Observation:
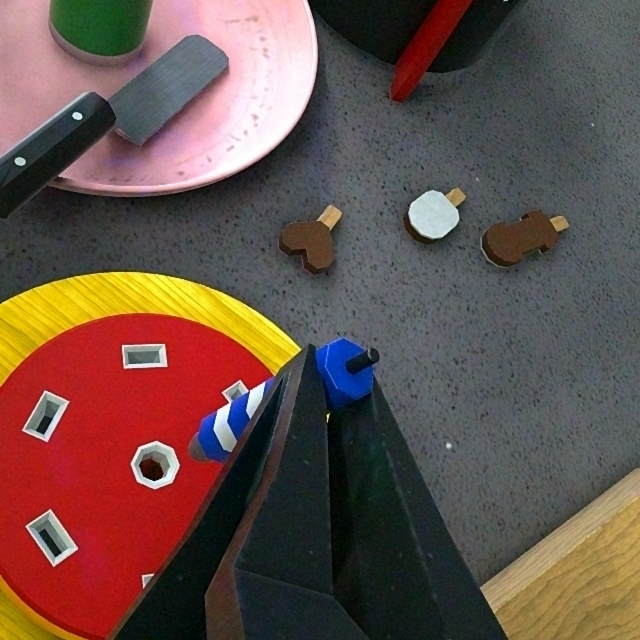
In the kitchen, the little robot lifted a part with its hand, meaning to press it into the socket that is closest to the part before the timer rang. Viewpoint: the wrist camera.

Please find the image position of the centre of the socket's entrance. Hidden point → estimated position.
(155, 464)

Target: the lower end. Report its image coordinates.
(197, 450)

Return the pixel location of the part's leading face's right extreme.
(209, 453)

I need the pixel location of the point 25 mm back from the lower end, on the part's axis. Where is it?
(251, 421)

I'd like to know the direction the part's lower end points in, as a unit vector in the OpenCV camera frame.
[-0.60, 0.39, 0.70]

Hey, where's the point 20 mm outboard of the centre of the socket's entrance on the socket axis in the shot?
(168, 448)

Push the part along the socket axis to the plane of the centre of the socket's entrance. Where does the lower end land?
(159, 491)

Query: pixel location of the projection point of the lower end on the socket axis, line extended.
(191, 418)

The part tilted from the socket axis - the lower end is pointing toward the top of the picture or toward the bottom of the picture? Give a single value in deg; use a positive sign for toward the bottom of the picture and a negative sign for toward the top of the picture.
3

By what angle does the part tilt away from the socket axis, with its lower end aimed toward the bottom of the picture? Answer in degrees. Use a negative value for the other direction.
3

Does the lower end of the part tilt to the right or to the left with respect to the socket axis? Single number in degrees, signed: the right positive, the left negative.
-16

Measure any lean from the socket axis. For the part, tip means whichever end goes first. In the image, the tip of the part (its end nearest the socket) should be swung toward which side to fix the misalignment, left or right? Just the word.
right

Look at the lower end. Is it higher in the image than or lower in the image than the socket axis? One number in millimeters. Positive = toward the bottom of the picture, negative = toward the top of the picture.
8.1

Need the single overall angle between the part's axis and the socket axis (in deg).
16
